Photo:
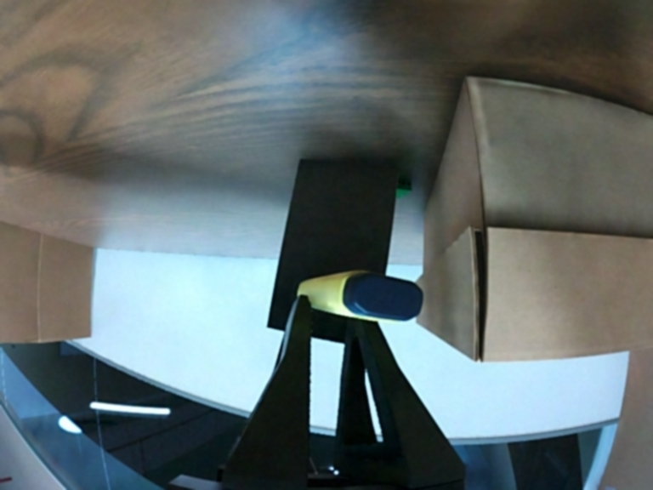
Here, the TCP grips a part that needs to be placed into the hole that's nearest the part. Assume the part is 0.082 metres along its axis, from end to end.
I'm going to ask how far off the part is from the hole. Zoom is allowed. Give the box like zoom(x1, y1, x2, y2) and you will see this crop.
zoom(160, 190, 460, 490)
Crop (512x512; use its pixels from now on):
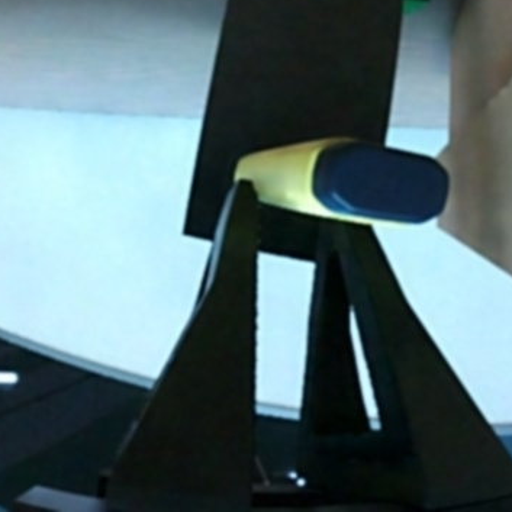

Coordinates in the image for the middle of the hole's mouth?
(271, 183)

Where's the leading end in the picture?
(274, 180)

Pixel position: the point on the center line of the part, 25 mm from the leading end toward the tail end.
(295, 181)

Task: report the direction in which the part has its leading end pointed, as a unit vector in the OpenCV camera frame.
[-0.23, 0.15, 0.96]

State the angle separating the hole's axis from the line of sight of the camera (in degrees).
13

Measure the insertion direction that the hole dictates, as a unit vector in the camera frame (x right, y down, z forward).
[0.20, 0.20, 0.96]

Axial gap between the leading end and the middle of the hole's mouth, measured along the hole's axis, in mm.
Hard to tell from nearly end-on: roughly 5 to 22 mm. A look from the side would settle it.

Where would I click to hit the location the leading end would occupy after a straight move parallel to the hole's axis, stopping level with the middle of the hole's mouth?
(282, 181)

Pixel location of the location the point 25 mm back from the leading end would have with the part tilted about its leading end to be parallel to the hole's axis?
(253, 176)

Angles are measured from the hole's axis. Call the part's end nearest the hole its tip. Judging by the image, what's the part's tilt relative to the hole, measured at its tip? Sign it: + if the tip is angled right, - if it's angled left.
-24°

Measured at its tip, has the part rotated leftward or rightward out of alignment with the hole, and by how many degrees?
Leftward, 24°

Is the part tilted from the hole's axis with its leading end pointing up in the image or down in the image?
up

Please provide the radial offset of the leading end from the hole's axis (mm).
4
